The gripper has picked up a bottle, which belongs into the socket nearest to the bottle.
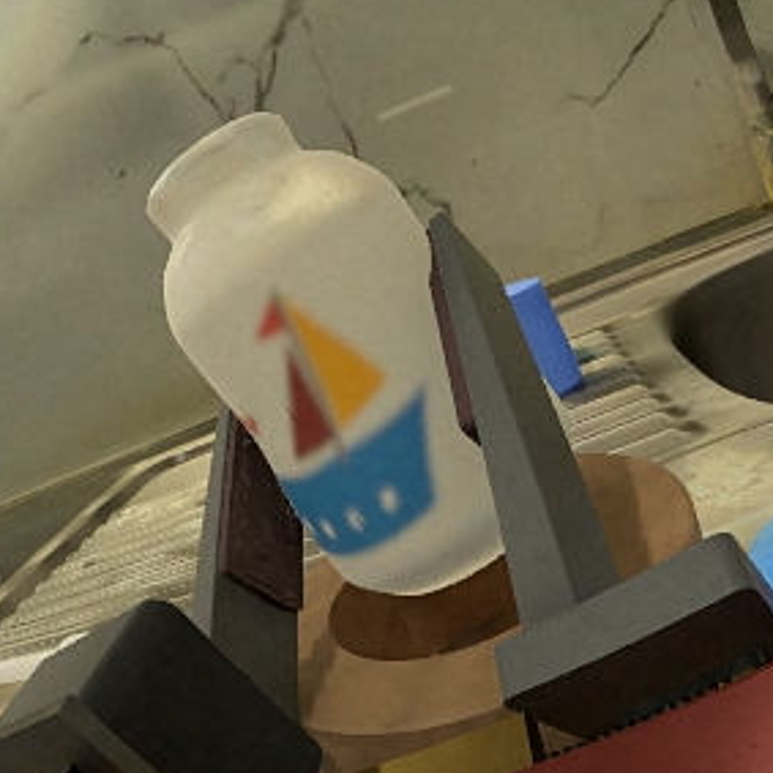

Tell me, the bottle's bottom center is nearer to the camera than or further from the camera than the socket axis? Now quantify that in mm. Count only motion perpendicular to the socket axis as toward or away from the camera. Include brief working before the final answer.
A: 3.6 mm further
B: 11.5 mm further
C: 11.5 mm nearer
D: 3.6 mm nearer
Bottom at x=482, y=528, socket at x=461, y=566
Gap along the axis ≈ 4.4 mm
Pushed straight in, it lands at x=489, y=545
Its miss has a component of 7.5 px further from the camera
Scale that way ≈ 2.08 px/mm
Offset = 7.5 / 2.08 = 3.6 mm
=> A
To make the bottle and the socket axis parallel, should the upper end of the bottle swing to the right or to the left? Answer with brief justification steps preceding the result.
Bottom at x=482, y=528
50 mm back along its center line: x=338, y=336
If it were straight, that would be at x=387, y=309
The difference has a component of 56.6 px to the left
At about 5.09 px/mm, that's 56.6 / 5.09 = 11.1 mm
Its upper end leans asin(11.1 / 50) = 13° that way, so its bottom points to the right
=> Right
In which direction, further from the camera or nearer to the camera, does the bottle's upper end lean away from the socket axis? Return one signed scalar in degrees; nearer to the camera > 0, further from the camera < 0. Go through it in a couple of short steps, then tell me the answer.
If it were straight, the bottle would be seen about 66° from end-on
It's seen about 71° from end-on
Its upper end leans 71 - 66 = 5° further from the camera, so its bottom points nearer to the camera
=> -5
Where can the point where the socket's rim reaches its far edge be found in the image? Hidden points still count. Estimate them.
x=442, y=514
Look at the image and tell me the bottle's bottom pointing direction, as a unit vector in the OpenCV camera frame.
[0.59, 0.80, 0.12]
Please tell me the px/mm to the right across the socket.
4.8
